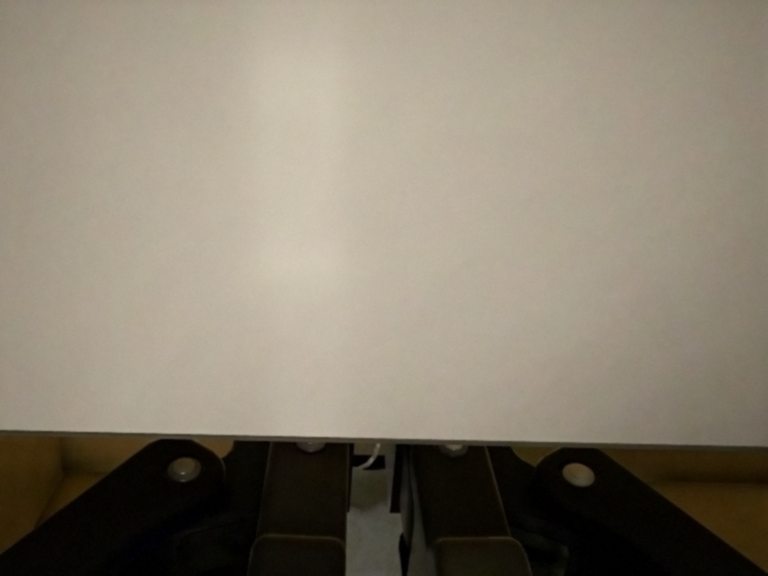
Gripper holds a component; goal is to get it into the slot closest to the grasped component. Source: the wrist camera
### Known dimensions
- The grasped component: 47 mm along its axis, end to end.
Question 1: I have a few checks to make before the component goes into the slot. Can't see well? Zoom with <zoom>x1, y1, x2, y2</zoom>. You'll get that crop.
<zoom>280, 400, 420, 540</zoom>
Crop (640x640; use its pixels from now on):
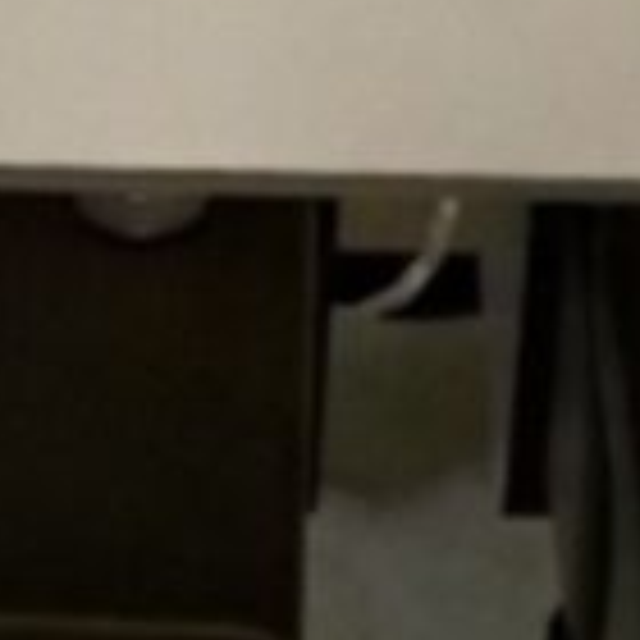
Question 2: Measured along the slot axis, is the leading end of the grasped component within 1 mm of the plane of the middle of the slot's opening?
yes
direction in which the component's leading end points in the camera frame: [-0.07, 0.97, 0.24]
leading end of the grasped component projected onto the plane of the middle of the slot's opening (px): (353, 335)
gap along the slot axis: 0.5 mm
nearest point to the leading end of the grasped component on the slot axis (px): (355, 275)
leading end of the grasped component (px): (354, 325)
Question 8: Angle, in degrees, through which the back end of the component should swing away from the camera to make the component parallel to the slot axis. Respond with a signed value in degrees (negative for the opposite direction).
-7.6
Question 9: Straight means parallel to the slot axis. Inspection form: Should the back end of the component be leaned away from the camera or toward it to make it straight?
The back end should be leaned 7.6° toward the camera.
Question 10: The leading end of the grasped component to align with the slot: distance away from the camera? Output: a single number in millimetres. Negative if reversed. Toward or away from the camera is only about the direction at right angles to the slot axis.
4.2
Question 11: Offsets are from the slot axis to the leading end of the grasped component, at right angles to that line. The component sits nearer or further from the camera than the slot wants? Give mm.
Nearer, 4.2 mm.
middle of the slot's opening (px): (355, 284)
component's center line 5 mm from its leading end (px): (360, 227)
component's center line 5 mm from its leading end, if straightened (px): (360, 234)
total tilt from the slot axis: 7.6°
